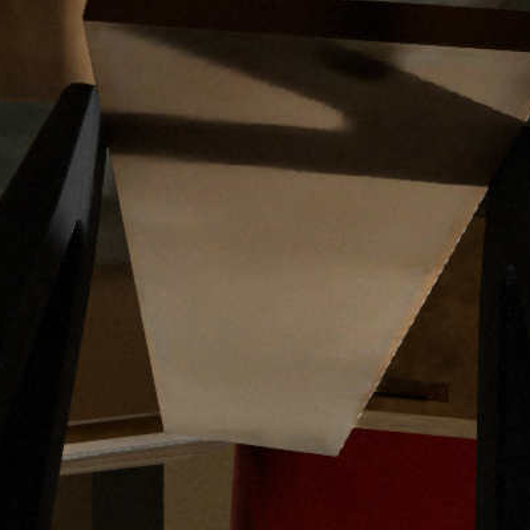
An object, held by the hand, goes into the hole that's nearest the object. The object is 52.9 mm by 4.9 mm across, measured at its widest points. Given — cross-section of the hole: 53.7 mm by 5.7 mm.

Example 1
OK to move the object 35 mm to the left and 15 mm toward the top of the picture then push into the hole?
Not yet. That move goes the wrong way. Tilt the object's back end 6° toward the bottom of the picture, pivoting on its leading end. Roll it 2° anticlockwise, as seen from its back end. Move the object 35 mm to the right and 15 mm toward the top of the picture. Then slide it straight in.

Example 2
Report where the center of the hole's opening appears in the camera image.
(362, 385)

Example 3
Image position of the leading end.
(250, 436)

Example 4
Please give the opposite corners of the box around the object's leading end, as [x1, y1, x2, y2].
[163, 416, 337, 456]

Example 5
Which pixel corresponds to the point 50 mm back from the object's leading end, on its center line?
(255, 399)

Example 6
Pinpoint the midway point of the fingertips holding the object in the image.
(300, 121)

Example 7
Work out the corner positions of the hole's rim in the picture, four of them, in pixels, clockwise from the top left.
(277, 368), (448, 383), (449, 402), (276, 387)

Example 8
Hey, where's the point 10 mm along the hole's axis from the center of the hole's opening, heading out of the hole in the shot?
(366, 380)

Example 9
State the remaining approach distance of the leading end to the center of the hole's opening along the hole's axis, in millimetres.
Unclear from nearly end-on: roughly 0 to 18 mm. A side view would settle it.

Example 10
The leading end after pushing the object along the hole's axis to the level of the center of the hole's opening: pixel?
(250, 436)
